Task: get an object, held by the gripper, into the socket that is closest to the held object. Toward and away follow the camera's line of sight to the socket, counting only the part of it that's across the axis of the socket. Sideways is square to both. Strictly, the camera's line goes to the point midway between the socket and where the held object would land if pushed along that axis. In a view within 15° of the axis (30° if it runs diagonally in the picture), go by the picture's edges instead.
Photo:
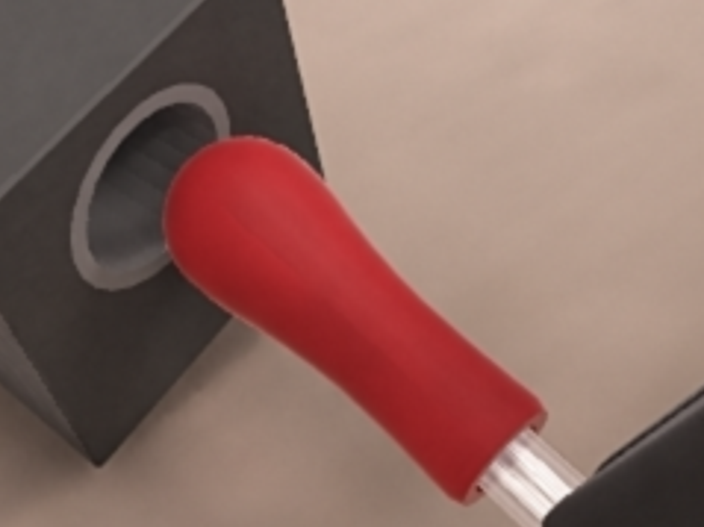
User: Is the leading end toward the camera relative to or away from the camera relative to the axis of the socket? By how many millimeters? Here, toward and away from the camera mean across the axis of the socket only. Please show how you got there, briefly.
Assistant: Leading end at [191, 170], socket at [155, 188]
Gap along the axis ≈ 1.4 mm
Pushed straight in, it lands at [181, 163]
Its miss has a component of 9.8 px away from the camera
Scale that way ≈ 5.61 px/mm
Offset = 9.8 / 5.61 = 1.7 mm
Final answer: away, 1.7 mm

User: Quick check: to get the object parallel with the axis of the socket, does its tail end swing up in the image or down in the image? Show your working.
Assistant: Leading end at [191, 170]
30 mm back along its center line: [431, 390]
If it were straight, that would be at [463, 330]
The difference has a component of 68.1 px down in the image
At about 12.28 px/mm, that's 68.1 / 12.28 = 5.5 mm
Its tail end leans asin(5.5 / 30) = 11° that way, so its leading end points up in the image
Final answer: up

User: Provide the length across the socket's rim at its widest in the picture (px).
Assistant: 190 px

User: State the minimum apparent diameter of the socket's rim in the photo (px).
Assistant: 104 px

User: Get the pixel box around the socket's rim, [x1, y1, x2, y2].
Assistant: [85, 102, 217, 273]
